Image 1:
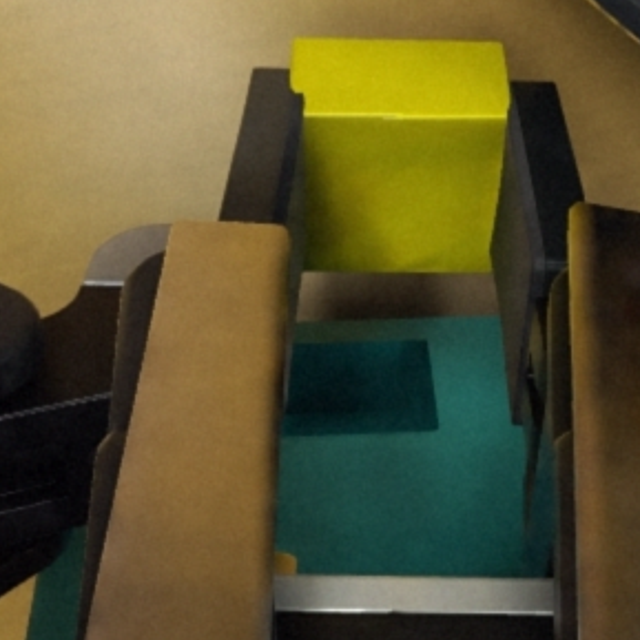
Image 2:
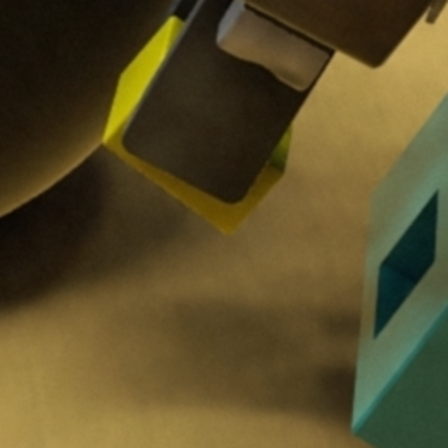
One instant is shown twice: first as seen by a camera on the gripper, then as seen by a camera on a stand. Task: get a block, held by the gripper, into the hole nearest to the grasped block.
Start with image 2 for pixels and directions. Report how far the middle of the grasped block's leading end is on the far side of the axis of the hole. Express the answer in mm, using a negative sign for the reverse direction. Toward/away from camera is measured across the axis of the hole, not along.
7.8

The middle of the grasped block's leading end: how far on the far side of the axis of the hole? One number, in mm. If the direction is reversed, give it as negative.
7.8

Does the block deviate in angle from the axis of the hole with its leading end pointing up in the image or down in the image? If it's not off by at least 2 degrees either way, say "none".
Down

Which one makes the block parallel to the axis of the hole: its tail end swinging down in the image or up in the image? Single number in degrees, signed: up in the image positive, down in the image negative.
-4.1

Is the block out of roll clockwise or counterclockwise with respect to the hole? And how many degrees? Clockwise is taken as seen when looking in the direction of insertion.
2.9 degrees clockwise

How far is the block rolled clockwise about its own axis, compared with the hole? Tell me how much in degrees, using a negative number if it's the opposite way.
2.9

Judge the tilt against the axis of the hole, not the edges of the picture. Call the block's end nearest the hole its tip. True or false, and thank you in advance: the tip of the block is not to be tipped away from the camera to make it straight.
True

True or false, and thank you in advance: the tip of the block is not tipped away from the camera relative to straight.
False
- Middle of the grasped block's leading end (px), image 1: (391, 232)
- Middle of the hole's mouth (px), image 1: (335, 387)
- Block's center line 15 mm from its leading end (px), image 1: (395, 146)
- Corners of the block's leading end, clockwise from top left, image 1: (295, 192), (483, 195), (492, 275), (291, 273)
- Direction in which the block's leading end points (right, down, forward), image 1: [-0.05, 0.72, 0.69]
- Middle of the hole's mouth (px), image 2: (406, 263)
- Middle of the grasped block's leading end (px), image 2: (264, 170)
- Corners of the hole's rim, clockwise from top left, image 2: (438, 187), (435, 261), (373, 342), (379, 265)
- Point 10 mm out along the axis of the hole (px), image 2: (355, 231)
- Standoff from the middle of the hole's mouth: 26.7 mm
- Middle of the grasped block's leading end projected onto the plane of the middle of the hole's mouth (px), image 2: (399, 255)
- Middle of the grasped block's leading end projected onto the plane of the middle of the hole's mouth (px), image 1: (385, 372)

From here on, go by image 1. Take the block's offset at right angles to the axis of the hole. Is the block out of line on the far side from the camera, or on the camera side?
On the far side from the camera, 3.0 mm.

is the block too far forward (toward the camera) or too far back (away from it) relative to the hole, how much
too far back, 3.0 mm
